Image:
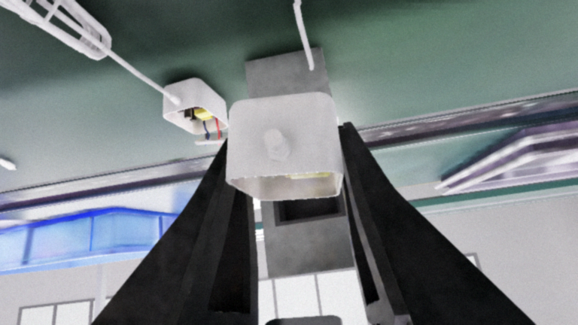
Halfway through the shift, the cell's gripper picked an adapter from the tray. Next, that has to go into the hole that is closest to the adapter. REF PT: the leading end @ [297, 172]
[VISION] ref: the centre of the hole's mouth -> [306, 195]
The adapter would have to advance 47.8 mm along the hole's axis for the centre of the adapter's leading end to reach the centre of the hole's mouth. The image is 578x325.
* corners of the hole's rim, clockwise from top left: [274, 178], [332, 168], [341, 212], [280, 222]
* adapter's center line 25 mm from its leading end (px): [289, 156]
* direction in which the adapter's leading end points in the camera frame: [0.14, 0.26, 0.96]
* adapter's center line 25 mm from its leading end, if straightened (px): [290, 155]
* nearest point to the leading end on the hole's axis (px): [299, 177]
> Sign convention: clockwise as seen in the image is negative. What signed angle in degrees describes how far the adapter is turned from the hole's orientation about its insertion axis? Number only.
-6
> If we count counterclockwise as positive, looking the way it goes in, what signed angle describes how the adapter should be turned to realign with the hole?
6°
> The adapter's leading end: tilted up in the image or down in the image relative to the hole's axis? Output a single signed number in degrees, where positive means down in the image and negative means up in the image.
-1
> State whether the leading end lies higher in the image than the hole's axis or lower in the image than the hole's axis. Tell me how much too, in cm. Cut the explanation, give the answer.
higher, 0.22 cm
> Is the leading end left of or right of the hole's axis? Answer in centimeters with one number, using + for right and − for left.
-0.09
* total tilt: 1°
